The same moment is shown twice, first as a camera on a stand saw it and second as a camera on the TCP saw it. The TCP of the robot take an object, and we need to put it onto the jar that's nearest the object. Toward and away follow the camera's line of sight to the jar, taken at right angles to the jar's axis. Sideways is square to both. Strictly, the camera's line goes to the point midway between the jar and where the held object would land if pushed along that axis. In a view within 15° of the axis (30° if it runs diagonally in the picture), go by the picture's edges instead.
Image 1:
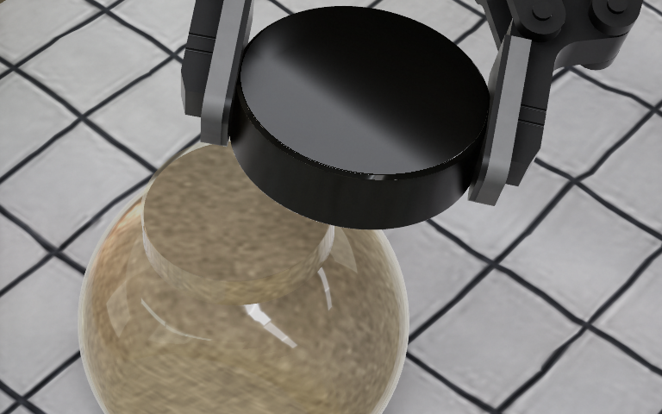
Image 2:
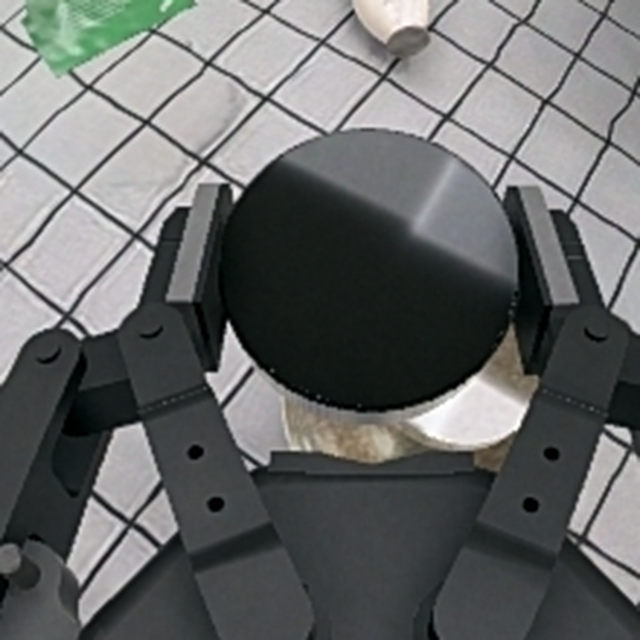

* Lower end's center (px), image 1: (354, 138)
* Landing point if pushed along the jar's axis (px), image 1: (352, 227)
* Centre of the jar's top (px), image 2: (463, 351)
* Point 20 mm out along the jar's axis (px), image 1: (234, 154)
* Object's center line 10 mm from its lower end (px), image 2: (369, 270)
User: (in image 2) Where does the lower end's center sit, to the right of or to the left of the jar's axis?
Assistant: Left
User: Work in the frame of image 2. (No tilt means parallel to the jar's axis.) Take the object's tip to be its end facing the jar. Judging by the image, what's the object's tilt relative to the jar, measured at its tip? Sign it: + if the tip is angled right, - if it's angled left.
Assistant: 4°
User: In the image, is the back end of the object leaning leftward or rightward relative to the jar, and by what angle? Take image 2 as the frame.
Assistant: Leftward, 4°
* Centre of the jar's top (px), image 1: (237, 205)
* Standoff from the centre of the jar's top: 0.0339 m
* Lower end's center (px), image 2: (368, 286)
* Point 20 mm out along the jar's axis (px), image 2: (485, 326)
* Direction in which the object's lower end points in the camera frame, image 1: [-0.14, 0.69, 0.71]
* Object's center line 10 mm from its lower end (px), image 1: (360, 109)
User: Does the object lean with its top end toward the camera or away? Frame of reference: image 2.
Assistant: toward
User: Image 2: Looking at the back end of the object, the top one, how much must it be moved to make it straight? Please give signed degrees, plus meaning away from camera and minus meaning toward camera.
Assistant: +7°
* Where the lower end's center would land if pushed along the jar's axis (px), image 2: (349, 336)
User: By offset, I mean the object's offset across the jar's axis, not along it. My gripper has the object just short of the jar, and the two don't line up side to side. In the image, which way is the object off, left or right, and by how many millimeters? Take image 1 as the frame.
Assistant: Right, 30.8 mm
